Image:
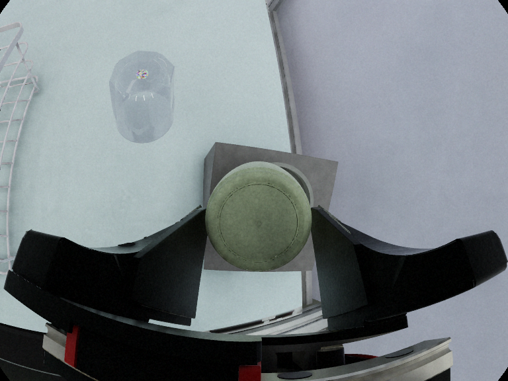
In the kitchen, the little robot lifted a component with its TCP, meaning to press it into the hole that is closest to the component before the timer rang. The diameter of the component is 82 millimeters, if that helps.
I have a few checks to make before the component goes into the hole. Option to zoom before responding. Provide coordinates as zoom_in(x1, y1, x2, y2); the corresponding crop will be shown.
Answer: zoom_in(130, 120, 360, 350)
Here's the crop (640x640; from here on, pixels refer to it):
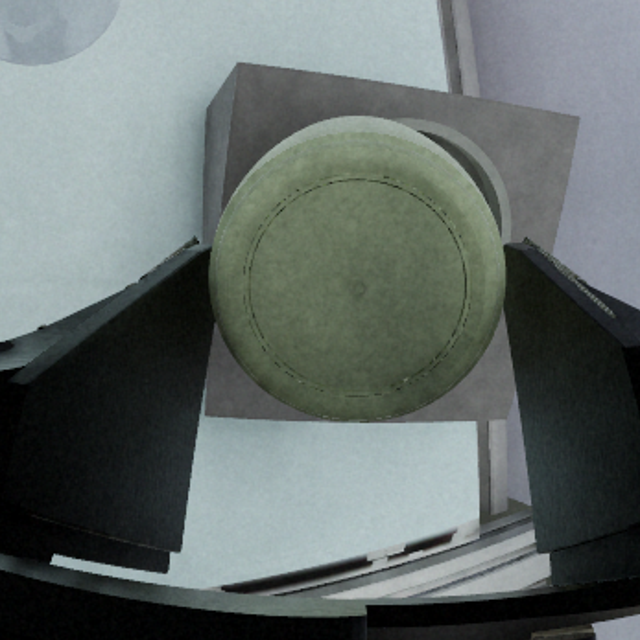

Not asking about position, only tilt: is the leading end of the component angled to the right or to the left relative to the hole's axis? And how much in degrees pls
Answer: Right, 12 deg

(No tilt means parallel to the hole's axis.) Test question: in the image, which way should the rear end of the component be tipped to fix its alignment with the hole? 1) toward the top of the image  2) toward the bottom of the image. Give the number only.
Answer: 2

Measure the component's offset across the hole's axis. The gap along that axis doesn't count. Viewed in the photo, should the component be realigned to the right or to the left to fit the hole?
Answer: Right

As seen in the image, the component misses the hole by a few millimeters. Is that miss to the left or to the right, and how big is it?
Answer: To the left, 19.1 mm

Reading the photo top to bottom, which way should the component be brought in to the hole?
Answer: Toward the bottom

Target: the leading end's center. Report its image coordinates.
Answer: [357, 235]

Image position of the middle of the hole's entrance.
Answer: [400, 240]

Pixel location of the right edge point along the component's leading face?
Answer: [475, 230]

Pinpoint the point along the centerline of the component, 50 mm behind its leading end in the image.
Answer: [357, 255]

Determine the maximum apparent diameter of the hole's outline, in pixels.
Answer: 220 px

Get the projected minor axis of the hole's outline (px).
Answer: 201 px

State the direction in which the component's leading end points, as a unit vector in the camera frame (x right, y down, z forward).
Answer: [0.02, -0.04, 1.00]

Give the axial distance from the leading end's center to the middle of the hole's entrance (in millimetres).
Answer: 11.9 mm

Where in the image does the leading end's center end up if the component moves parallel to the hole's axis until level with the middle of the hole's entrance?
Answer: [350, 225]

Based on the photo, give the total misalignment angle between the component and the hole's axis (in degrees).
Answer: 16 deg
